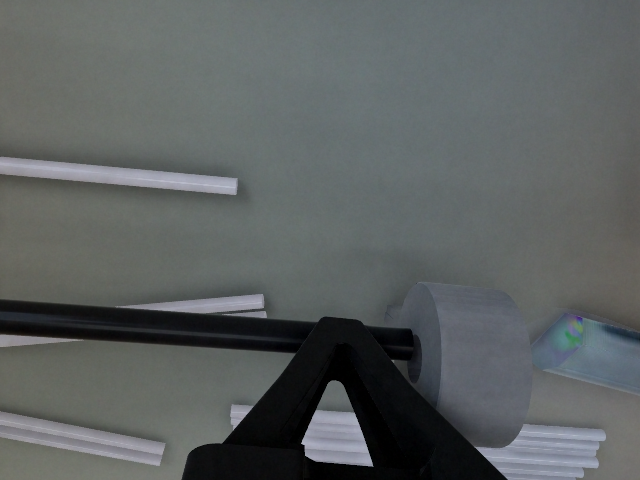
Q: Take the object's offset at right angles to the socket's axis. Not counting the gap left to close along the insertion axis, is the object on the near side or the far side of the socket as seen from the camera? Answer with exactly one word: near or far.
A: far

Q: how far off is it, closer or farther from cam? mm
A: farther, 6.2 mm

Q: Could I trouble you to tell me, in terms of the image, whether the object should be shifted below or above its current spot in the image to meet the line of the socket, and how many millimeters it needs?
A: Below, 4.7 mm

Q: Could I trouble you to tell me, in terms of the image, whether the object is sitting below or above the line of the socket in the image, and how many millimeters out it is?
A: Above, 4.7 mm
